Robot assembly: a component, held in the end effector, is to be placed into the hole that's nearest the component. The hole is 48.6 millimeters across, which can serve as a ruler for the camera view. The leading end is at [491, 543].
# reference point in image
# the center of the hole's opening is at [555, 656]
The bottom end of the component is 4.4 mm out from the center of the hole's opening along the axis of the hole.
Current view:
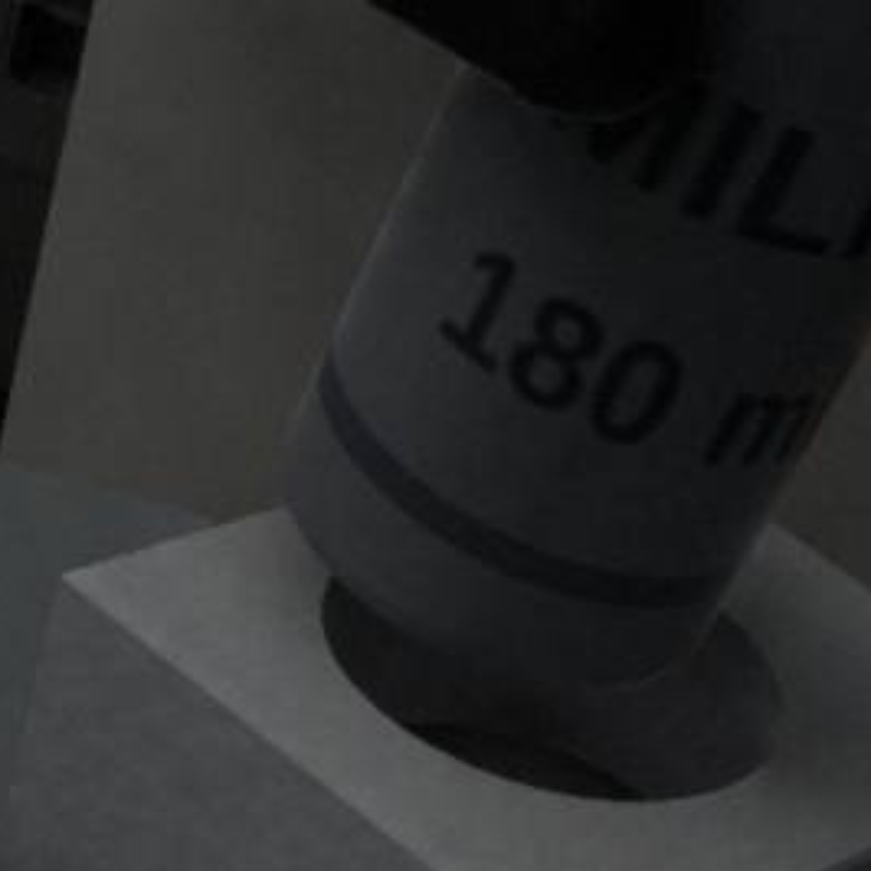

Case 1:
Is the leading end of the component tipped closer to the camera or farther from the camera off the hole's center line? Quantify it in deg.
farther, 1 degree

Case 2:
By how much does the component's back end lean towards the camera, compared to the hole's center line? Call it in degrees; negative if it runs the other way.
1

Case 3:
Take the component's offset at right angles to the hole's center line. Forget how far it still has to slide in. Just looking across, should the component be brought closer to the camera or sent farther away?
closer

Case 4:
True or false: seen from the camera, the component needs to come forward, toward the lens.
True

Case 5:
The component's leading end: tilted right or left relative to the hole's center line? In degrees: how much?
left, 9 degrees

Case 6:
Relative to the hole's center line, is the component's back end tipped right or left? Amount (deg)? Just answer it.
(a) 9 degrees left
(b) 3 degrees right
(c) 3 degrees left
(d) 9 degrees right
d
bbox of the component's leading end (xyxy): [278, 401, 696, 695]
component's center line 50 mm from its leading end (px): [694, 150]
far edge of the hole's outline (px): [587, 542]
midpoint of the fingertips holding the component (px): [852, 61]
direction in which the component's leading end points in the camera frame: [-0.42, 0.75, 0.51]
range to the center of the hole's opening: 40.2 cm
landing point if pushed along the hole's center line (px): [481, 578]
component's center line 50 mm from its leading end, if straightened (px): [617, 115]
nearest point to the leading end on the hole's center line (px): [566, 621]
